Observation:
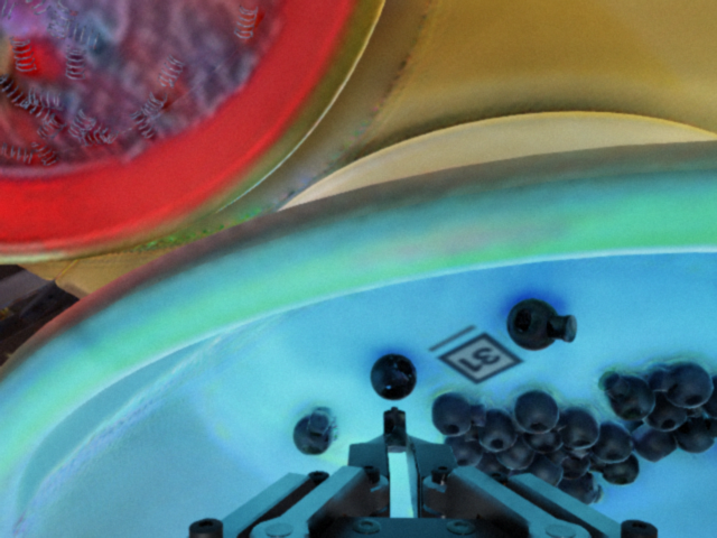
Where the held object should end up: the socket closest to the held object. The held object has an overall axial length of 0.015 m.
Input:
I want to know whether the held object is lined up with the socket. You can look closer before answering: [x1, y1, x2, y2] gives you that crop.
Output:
[320, 360, 440, 480]
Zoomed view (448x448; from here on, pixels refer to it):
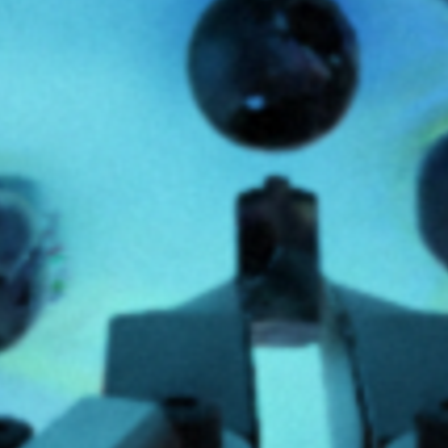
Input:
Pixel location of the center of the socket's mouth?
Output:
(273, 121)
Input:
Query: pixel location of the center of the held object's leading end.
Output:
(275, 179)
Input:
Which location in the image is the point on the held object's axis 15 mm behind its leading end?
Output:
(280, 331)
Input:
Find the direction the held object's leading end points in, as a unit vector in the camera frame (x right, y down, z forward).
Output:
[0.00, -0.84, 0.54]
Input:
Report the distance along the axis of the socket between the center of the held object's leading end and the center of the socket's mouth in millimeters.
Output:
7.7 mm
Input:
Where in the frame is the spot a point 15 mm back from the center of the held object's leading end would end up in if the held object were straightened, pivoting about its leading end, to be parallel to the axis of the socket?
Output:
(278, 318)
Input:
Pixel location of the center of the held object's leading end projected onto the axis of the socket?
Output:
(274, 188)
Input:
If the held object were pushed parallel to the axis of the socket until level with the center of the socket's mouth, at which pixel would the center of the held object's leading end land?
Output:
(274, 113)
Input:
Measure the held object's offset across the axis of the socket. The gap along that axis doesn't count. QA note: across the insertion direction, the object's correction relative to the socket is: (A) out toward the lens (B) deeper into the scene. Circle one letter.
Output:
B
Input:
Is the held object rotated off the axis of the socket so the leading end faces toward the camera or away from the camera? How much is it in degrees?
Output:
Toward, 12°
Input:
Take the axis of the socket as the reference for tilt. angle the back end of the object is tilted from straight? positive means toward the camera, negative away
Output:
-12°
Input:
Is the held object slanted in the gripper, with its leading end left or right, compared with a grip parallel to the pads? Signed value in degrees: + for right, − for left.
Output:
0
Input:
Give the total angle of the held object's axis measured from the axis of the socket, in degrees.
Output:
12°
